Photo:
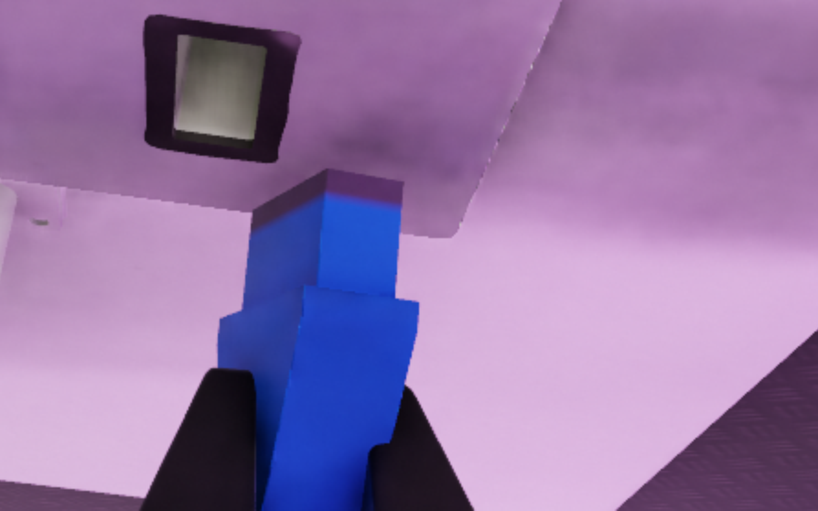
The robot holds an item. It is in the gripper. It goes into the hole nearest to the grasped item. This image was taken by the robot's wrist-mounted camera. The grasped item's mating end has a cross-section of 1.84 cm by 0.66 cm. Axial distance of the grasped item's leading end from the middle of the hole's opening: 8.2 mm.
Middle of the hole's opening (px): (216, 95)
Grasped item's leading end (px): (324, 196)
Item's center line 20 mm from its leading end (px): (302, 440)
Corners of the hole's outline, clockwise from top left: (175, 33), (268, 46), (253, 150), (171, 138)
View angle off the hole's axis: 62.6 degrees
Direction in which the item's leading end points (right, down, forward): [0.07, -0.95, 0.31]
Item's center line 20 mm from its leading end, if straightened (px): (296, 431)

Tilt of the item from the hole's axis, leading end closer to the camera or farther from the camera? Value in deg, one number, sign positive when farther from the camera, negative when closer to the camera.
-10.9

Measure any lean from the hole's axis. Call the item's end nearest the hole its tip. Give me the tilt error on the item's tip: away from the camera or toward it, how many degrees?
Toward the camera, 10.9°

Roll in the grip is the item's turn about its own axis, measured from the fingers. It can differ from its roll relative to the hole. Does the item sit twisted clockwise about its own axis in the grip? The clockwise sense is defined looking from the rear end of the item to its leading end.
Yes

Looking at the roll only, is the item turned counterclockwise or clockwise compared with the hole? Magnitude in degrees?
Clockwise, 16.3 degrees

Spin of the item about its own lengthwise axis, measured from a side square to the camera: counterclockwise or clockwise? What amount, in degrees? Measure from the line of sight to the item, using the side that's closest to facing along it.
Clockwise, 19.9 degrees
